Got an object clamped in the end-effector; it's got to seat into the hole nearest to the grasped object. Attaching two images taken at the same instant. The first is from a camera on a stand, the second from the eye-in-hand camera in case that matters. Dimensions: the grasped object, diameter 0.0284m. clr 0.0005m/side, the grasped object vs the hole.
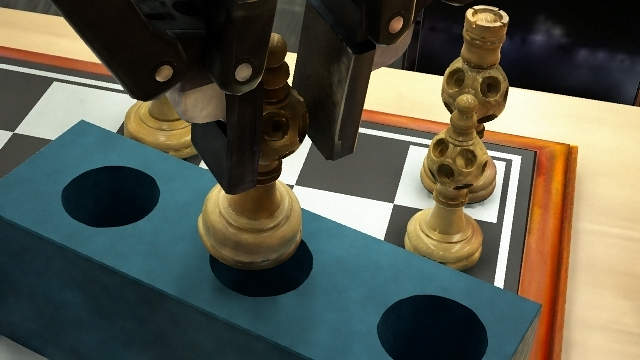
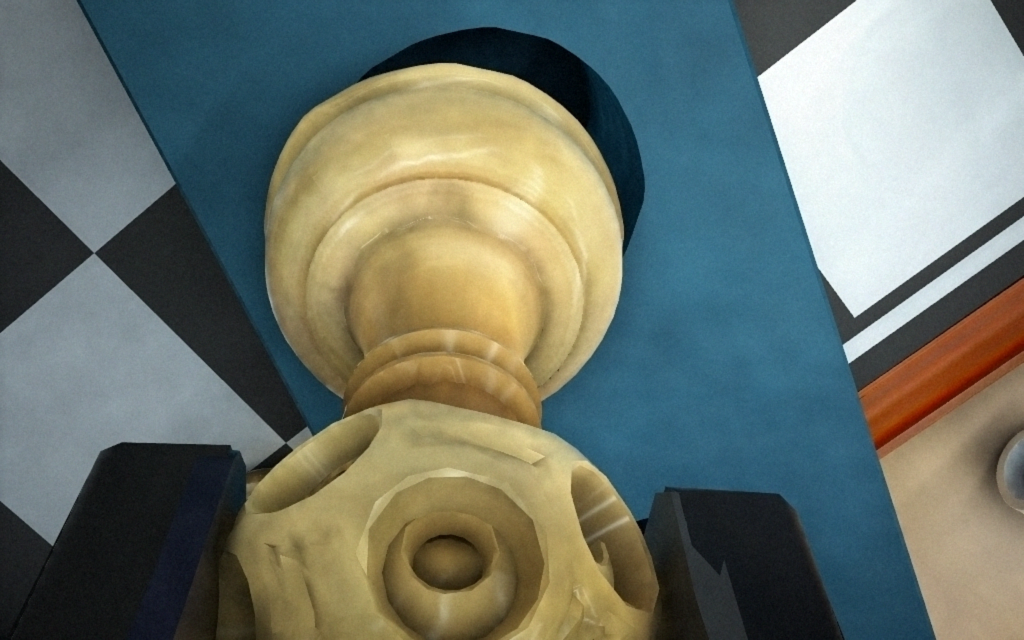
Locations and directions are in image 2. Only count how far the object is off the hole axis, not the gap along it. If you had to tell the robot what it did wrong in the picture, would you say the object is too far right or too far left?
I'd say it's too far left.
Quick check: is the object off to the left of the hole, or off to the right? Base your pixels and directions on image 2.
It's off to the left.
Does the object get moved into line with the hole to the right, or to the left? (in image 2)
right
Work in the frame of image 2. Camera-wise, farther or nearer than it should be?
Nearer
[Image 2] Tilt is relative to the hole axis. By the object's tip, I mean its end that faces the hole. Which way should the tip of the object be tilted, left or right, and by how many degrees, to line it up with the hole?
Left, 3.1 degrees
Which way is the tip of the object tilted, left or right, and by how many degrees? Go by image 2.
Right, 3.1 degrees
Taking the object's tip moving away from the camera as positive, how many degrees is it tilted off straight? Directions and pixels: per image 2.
-8.8°
